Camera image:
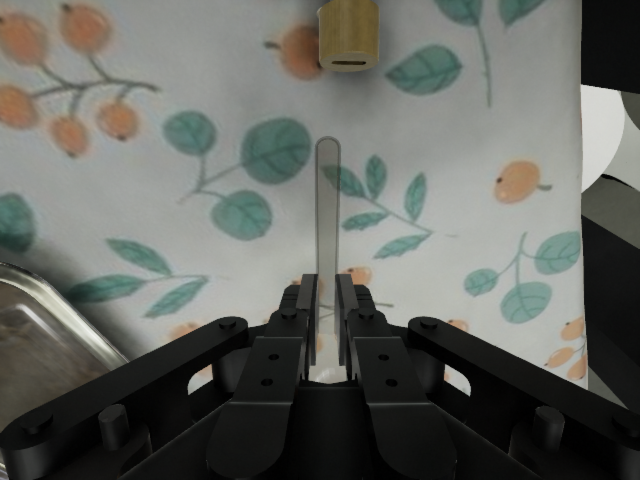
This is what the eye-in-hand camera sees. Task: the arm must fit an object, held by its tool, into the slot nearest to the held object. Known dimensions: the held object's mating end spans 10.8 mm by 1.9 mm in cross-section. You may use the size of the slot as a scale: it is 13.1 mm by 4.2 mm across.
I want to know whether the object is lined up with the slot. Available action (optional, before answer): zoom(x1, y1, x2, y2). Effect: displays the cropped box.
zoom(210, 0, 440, 230)
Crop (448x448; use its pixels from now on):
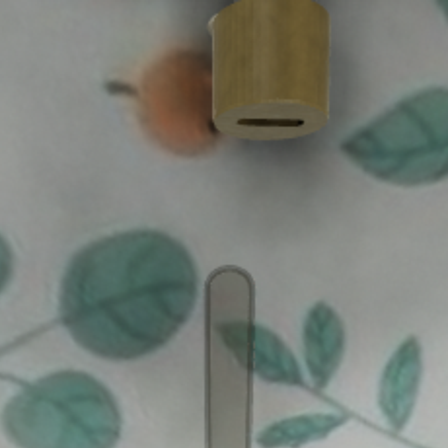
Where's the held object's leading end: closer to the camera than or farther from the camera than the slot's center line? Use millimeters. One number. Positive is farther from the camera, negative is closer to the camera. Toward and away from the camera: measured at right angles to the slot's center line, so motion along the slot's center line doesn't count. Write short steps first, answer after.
Leading end at x=229, y=264, slot at x=270, y=122
Gap along the axis ≈ 26.5 mm
Pushed straight in, it lands at x=229, y=127
Its miss has a component of 3.3 px farther from the camera
Scale that way ≈ 1.67 px/mm
Offset = 3.3 / 1.67 = 2.0 mm
Answer: +2.0
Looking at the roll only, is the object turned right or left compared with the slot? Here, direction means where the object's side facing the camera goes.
left
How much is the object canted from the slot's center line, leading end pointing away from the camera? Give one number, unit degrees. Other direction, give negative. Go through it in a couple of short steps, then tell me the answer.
If it were straight, the object would be seen about 83° from end-on
It's seen about 88° from end-on
Its back end leans 88 - 83 = 5° farther from the camera, so its leading end points closer to the camera
Answer: -5
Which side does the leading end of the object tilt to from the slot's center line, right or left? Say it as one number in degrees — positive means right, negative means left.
+1
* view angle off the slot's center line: 73 degrees
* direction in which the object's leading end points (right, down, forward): [0.00, -0.97, -0.24]
